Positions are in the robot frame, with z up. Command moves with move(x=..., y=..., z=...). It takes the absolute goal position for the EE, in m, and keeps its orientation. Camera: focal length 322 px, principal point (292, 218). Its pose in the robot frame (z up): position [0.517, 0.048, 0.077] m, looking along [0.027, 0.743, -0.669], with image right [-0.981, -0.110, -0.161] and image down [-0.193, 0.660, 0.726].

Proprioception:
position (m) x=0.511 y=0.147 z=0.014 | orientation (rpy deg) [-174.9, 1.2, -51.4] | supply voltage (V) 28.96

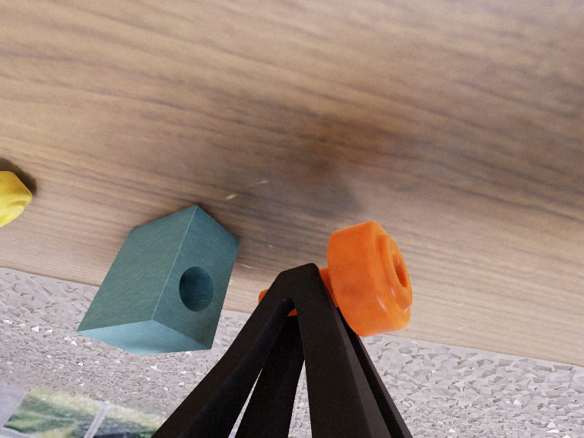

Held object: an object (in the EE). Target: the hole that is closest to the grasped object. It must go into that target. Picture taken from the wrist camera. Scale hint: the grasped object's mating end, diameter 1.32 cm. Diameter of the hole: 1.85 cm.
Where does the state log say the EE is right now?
x=0.511 y=0.147 z=0.014
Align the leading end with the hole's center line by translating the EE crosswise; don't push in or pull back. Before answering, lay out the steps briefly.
Now at x=0.511 y=0.147 z=0.014
Move by x=0.005 y=-0.006 z=-0.007
x: 0.511 + 0.005 = 0.516
y: 0.147 - 0.006 = 0.141
z: 0.014 - 0.007 = 0.007
So: move(x=0.516, y=0.141, z=0.007)
